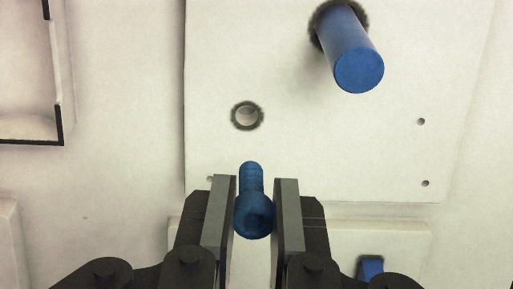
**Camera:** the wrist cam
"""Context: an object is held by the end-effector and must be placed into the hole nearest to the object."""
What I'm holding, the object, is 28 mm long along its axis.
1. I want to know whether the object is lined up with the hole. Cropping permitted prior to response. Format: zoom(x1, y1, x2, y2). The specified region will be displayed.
zoom(120, 60, 320, 260)
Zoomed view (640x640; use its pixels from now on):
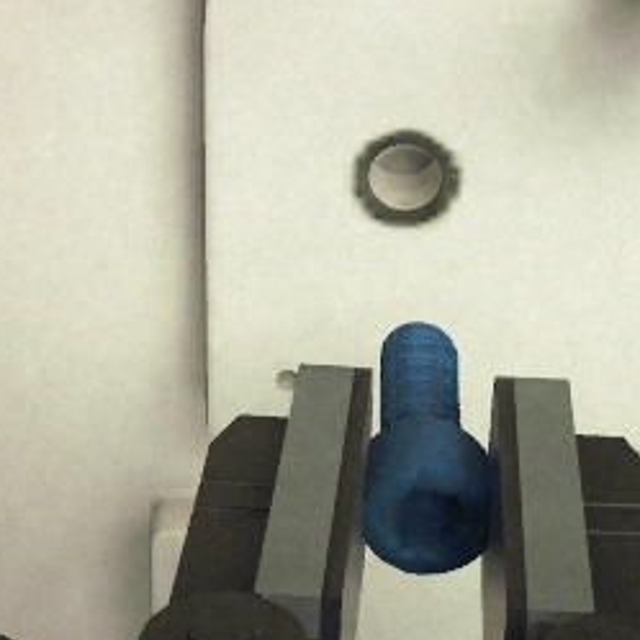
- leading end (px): [419, 354]
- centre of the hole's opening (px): [405, 179]
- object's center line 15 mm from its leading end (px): [423, 439]
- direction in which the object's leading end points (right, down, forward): [-0.04, -0.50, 0.86]
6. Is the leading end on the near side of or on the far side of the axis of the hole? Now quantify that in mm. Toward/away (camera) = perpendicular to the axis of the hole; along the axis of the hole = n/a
2.9 mm to the near side
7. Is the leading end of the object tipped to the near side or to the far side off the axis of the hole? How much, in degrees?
0°
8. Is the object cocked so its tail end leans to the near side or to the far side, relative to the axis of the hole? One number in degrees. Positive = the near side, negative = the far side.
0
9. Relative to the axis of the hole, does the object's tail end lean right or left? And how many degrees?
1° left
